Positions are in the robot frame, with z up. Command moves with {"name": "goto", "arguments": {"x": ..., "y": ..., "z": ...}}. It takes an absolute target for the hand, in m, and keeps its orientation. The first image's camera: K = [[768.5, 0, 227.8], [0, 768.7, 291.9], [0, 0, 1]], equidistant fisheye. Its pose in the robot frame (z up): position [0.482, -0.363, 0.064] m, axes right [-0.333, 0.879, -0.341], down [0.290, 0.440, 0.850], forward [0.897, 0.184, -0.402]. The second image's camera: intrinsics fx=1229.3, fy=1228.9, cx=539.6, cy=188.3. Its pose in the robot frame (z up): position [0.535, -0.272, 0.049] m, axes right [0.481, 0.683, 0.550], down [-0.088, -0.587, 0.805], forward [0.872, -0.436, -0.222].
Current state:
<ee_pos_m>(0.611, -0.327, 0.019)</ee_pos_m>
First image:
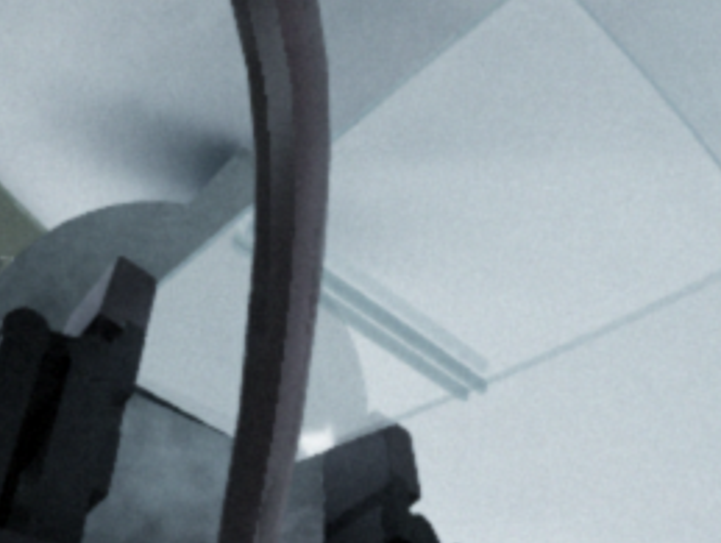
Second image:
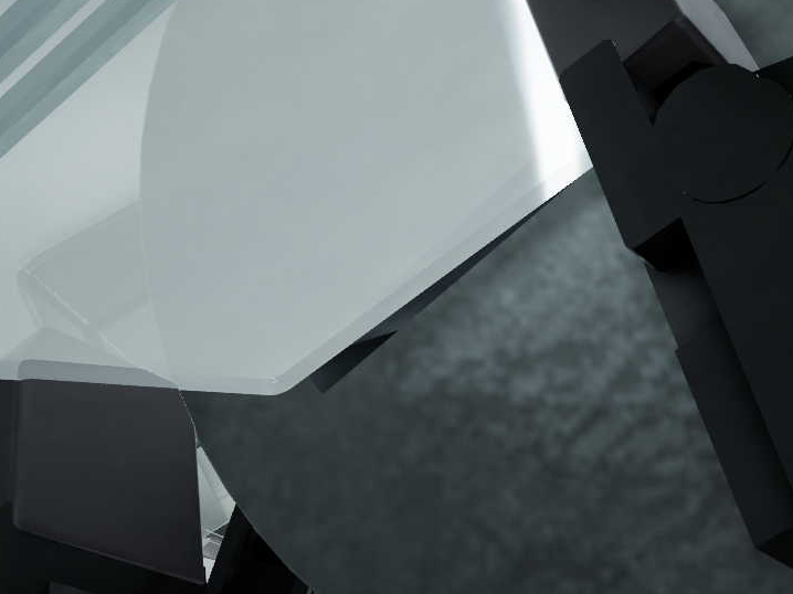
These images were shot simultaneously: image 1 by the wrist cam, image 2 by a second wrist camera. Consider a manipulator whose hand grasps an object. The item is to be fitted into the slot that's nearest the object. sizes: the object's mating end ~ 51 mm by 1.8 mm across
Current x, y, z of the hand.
(0.611, -0.327, 0.019)
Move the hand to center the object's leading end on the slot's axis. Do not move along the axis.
{"name": "goto", "arguments": {"x": 0.611, "y": -0.329, "z": 0.017}}
